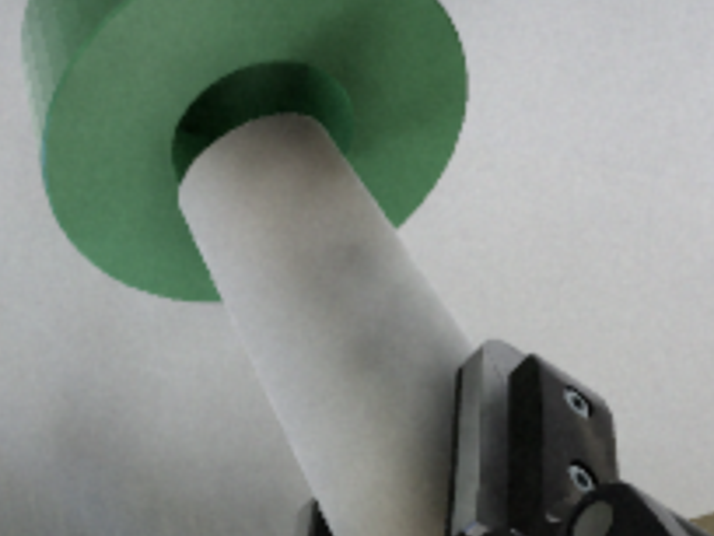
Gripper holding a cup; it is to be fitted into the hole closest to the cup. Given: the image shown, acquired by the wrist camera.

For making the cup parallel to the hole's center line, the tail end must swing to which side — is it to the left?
Yes
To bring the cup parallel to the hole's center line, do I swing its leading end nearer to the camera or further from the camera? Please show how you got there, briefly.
If it were straight, the cup would be seen about 41° from end-on
It's seen about 58° from end-on
Its tail end leans 58 - 41 = 17° further from the camera, so its leading end points nearer to the camera
Answer: Further
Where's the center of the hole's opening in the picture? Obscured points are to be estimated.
x=264, y=142
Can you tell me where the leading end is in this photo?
x=252, y=169
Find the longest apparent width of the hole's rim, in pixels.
190 px
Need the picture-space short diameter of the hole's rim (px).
145 px
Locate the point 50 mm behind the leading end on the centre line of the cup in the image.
x=391, y=410
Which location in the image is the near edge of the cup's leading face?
x=234, y=126
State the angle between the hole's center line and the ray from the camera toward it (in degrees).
40°
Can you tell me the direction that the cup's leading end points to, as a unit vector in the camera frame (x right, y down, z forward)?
[-0.44, -0.77, 0.47]
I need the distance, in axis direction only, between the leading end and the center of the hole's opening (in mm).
6.2 mm
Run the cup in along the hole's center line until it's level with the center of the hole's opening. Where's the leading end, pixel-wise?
x=243, y=148
